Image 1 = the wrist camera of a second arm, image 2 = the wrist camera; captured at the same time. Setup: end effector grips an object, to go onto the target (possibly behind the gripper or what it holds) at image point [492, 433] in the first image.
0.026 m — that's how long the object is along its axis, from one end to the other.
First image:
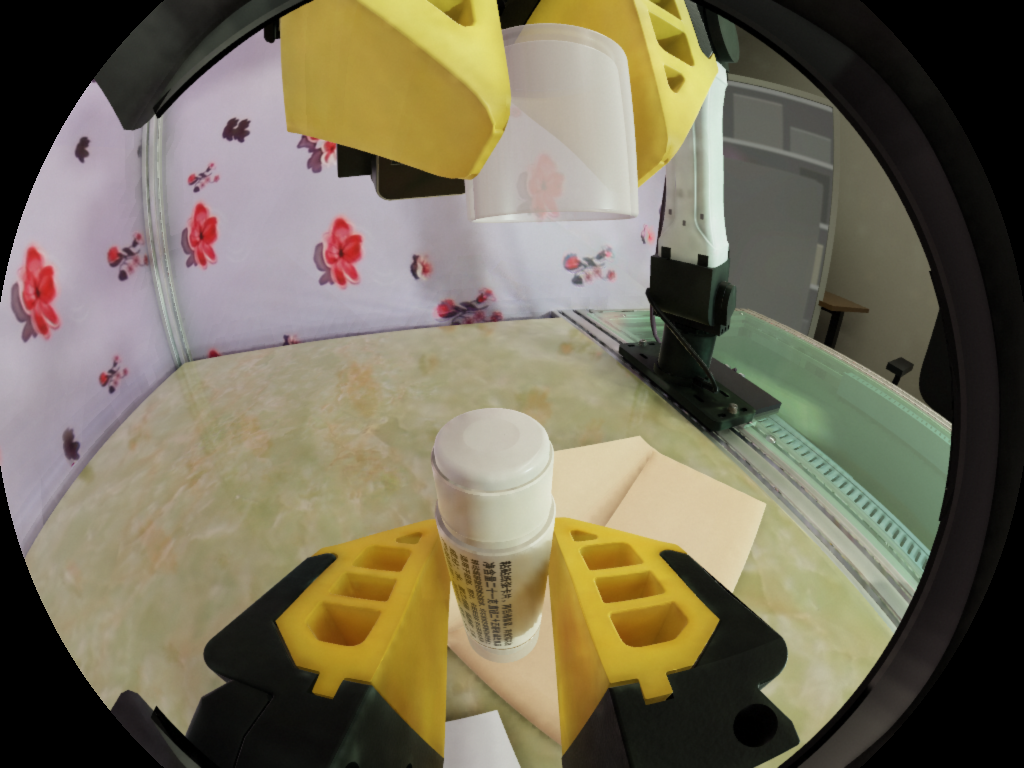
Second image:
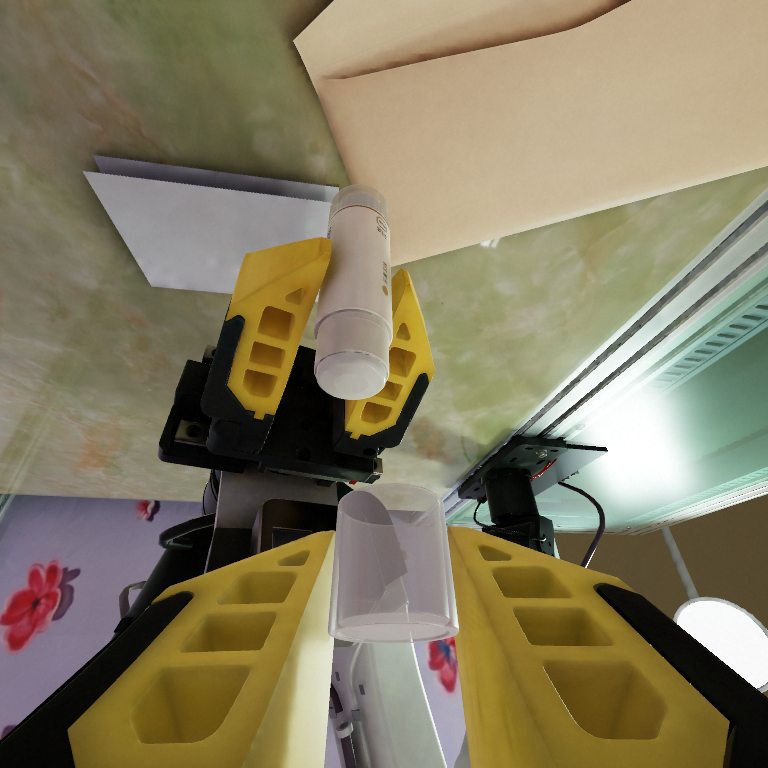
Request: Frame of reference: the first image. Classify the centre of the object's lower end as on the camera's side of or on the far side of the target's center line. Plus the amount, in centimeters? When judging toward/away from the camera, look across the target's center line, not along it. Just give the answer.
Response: far side, 0.44 cm
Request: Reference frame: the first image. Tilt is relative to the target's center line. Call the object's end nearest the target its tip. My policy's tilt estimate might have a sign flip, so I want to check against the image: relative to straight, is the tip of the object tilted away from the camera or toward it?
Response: The tip is tilted toward the camera.
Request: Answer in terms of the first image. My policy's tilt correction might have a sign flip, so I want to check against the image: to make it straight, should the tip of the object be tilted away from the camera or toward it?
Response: The tip should be tilted away from the camera.
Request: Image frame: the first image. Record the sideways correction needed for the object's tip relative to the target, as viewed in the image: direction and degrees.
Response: Left, 4°
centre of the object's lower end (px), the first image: (553,217)
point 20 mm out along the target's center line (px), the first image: (490,323)
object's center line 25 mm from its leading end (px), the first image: (543,69)
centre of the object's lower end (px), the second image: (390,506)
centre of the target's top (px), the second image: (351,384)
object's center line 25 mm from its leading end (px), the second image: (393,627)
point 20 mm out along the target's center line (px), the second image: (350,446)
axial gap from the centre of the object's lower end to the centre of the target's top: 3.58 cm
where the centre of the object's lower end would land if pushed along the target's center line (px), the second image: (386,384)
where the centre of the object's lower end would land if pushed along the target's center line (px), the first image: (543,421)
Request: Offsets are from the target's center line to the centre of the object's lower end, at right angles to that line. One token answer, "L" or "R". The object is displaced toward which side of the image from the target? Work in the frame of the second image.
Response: R
